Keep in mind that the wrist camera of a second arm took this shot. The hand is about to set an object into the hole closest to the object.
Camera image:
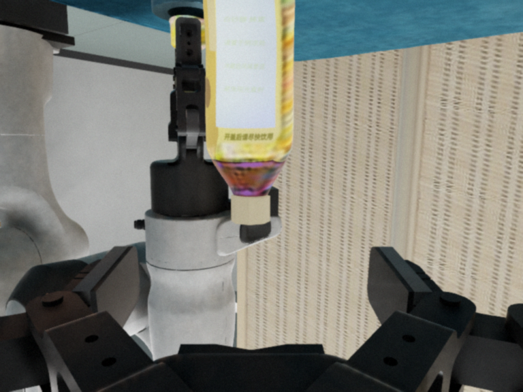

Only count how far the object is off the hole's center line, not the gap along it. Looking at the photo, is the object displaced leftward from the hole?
Yes
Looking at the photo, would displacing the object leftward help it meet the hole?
No
